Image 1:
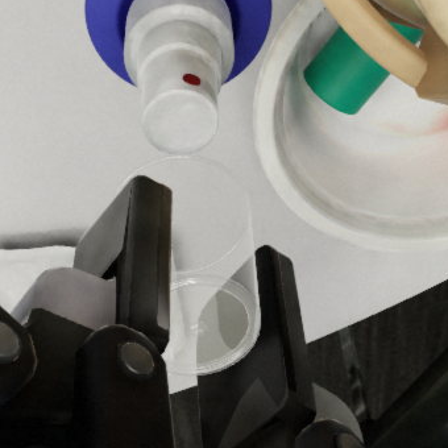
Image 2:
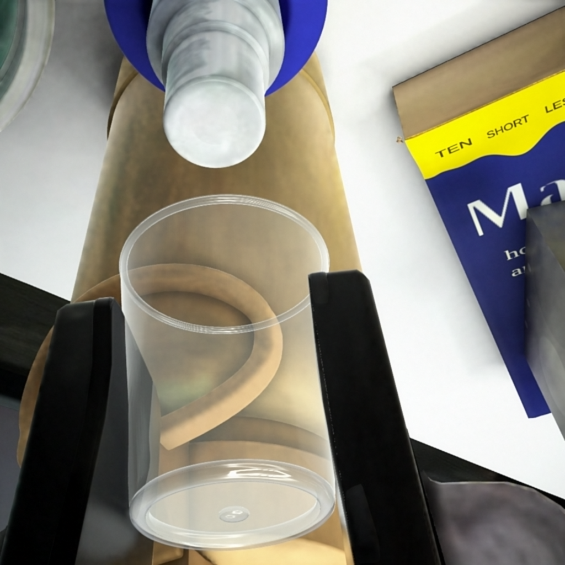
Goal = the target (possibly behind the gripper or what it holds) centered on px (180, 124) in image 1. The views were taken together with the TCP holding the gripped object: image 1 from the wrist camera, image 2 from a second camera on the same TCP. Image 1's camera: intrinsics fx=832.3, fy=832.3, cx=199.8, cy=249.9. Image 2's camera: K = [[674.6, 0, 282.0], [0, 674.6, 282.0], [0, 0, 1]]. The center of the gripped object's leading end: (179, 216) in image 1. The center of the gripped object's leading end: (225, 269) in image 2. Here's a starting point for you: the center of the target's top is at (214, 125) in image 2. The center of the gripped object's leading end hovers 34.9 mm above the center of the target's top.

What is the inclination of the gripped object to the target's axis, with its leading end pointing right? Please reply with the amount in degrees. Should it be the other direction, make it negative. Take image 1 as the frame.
-4
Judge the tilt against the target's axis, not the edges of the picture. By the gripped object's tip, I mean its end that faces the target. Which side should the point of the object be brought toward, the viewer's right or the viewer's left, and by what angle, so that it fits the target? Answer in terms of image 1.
The viewer's right, 4°
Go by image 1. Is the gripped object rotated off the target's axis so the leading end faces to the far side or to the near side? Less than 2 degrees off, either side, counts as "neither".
Far side
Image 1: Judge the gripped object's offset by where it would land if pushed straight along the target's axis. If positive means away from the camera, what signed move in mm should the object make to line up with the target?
+2.0 mm
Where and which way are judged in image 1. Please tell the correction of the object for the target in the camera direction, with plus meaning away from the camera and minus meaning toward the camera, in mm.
+2.0 mm
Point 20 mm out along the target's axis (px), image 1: (181, 177)
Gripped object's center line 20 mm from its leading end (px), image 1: (189, 279)
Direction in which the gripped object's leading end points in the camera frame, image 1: [-0.10, -0.58, 0.81]
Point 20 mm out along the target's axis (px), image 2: (213, 195)
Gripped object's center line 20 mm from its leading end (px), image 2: (230, 402)
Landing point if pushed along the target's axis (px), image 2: (225, 131)
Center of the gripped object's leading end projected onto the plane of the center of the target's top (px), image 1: (177, 116)
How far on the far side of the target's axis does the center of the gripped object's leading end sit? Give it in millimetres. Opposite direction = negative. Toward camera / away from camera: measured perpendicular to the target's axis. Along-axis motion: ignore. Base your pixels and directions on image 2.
1.1
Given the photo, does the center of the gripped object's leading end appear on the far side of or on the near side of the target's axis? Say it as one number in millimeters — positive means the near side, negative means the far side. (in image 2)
-1.1
